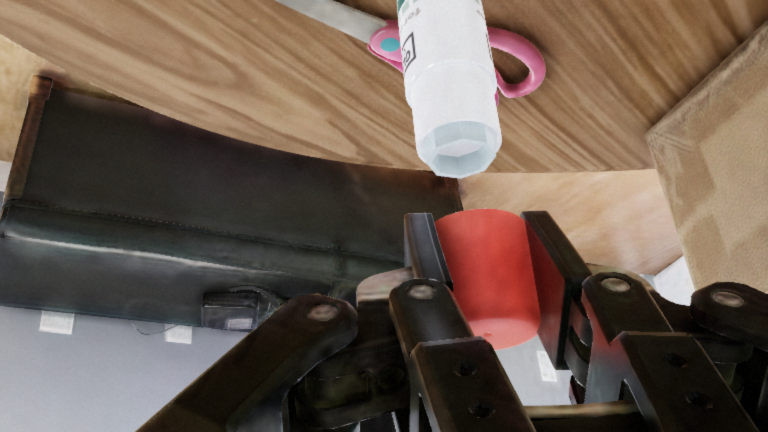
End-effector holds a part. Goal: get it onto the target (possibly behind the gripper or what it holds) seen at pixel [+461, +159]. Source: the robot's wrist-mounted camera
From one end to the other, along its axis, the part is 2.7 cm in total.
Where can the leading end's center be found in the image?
[474, 234]

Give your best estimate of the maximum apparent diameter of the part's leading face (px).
106

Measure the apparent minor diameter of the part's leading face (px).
49

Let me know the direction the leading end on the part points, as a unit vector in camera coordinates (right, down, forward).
[-0.05, -0.87, 0.50]

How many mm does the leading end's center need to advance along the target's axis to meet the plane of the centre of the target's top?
24 mm

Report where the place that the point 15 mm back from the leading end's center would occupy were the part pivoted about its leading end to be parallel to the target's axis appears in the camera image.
[482, 289]

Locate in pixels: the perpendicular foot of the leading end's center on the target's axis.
[472, 238]

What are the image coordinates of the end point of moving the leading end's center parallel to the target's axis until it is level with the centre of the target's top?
[462, 155]

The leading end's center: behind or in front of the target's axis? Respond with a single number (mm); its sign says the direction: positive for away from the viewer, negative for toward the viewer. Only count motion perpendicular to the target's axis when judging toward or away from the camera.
-2

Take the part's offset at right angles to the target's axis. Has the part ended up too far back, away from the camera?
No
